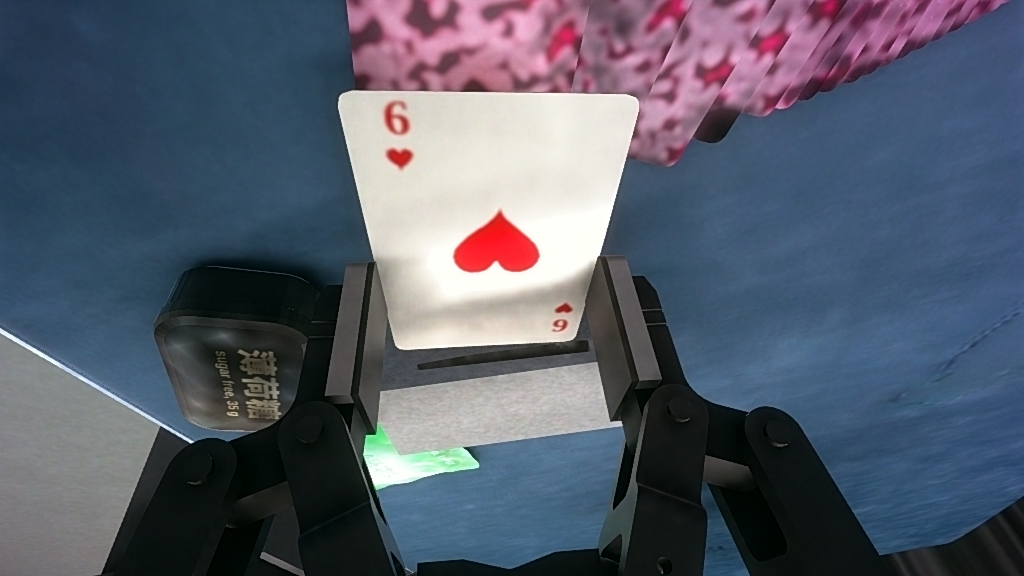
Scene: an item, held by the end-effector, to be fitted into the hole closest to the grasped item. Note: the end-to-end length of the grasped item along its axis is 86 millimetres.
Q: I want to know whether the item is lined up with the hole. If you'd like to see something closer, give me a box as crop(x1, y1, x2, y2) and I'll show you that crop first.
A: crop(170, 0, 730, 560)
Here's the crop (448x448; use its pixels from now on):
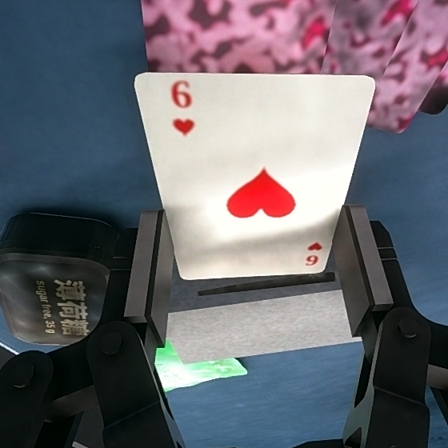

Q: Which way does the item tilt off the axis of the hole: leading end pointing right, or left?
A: left

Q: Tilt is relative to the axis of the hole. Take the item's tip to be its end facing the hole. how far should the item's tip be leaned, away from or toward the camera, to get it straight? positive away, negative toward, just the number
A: -5°

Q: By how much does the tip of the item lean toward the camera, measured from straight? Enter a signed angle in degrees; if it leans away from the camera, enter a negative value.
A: -5°

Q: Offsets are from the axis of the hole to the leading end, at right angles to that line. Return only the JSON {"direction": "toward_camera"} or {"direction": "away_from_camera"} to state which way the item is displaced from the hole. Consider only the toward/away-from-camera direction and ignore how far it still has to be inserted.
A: {"direction": "toward_camera"}

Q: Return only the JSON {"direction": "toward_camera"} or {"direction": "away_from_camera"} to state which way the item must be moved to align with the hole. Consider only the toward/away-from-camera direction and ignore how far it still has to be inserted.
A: {"direction": "away_from_camera"}

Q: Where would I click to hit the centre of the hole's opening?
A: (266, 284)

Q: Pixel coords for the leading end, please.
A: (253, 276)

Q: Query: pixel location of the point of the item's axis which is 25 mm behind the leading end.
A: (254, 237)

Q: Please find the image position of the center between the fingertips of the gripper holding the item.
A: (254, 229)

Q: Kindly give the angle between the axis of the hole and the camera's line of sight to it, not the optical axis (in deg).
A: 35

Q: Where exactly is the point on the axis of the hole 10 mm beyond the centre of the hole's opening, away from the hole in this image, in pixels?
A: (263, 270)

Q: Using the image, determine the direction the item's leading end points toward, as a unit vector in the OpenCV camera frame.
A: [-0.05, 0.63, 0.78]

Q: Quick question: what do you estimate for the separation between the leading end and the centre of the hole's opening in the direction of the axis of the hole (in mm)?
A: 15.9

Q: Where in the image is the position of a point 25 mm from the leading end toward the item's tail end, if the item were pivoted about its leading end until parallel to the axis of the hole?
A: (243, 234)

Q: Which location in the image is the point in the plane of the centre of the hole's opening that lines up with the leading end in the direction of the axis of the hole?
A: (258, 297)
